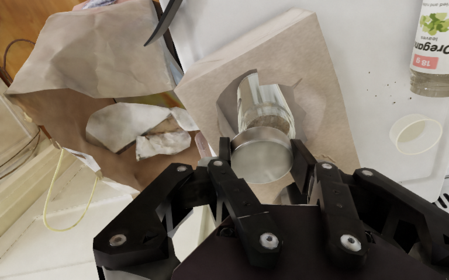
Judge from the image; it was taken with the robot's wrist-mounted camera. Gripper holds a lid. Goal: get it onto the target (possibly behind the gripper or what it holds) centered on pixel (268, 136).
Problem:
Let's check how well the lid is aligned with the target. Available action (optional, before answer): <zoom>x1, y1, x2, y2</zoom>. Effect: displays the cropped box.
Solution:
<zoom>200, 80, 330, 210</zoom>
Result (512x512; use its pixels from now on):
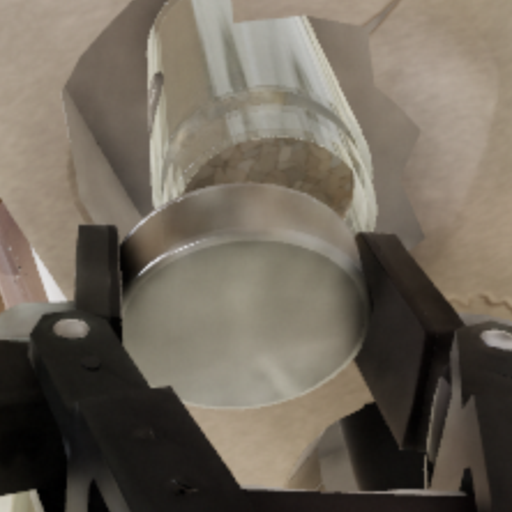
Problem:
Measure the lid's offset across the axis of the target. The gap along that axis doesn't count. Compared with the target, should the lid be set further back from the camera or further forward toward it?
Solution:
Further forward
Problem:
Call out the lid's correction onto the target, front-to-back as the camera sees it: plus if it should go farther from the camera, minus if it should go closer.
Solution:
-4.4 mm
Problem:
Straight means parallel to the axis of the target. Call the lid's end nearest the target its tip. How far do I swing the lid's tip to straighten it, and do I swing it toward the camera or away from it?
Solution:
9°, away from the camera
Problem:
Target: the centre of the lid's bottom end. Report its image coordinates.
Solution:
(233, 278)
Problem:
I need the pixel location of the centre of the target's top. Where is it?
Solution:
(269, 223)
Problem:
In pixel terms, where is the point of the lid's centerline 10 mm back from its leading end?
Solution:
(240, 318)
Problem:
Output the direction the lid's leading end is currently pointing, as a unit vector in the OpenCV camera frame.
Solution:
[-0.01, -0.66, 0.76]
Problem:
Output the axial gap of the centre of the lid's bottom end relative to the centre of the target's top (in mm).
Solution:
9.0 mm
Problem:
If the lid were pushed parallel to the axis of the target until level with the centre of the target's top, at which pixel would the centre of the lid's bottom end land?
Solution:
(228, 251)
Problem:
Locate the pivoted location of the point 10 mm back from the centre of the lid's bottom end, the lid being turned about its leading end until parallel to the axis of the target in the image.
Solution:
(238, 311)
